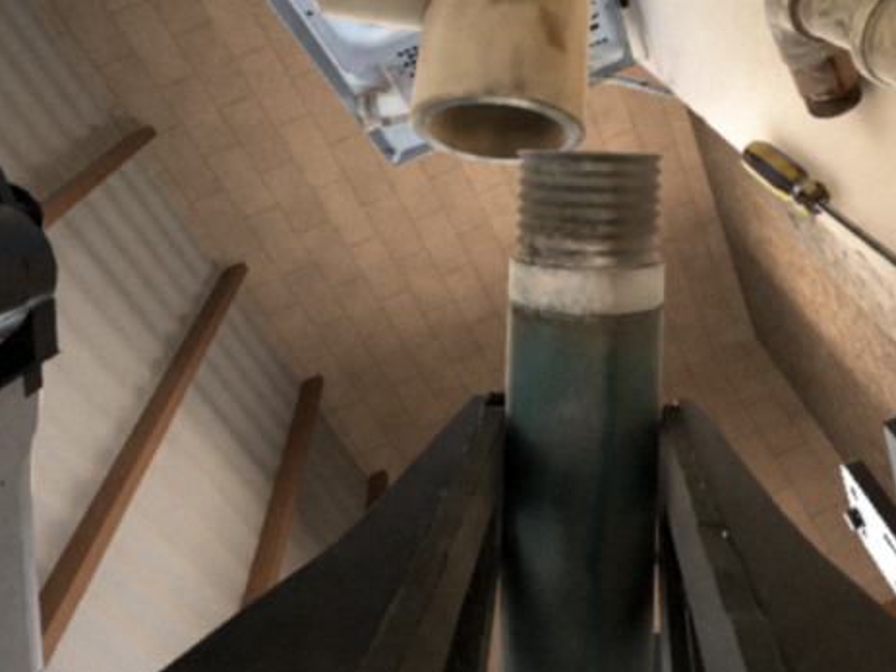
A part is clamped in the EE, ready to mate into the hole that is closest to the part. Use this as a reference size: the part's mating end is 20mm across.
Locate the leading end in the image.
[590, 152]
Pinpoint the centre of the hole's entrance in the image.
[497, 133]
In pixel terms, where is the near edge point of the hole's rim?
[495, 104]
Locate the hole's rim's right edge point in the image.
[565, 138]
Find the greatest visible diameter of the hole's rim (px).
136 px
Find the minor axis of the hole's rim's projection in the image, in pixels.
53 px
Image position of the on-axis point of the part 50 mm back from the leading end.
[579, 516]
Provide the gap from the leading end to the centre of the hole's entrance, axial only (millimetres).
6.4 mm
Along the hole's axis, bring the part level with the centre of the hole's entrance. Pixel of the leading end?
[591, 109]
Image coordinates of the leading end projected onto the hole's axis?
[494, 172]
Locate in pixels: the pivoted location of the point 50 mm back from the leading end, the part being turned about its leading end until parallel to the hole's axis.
[574, 572]
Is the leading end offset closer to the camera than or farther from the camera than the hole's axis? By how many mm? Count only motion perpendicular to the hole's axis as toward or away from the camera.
closer, 11.1 mm
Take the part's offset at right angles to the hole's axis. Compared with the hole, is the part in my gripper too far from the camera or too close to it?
It's too close to the camera.
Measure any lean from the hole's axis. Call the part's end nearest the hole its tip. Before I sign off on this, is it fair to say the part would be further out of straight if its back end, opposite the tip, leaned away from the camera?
Yes
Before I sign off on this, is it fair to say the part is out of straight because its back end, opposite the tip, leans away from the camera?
Yes
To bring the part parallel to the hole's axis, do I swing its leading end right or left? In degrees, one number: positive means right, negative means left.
+2
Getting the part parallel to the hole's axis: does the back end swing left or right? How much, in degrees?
left, 2°
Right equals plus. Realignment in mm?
-13.6 mm
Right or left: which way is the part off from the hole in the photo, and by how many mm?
Right, 13.6 mm
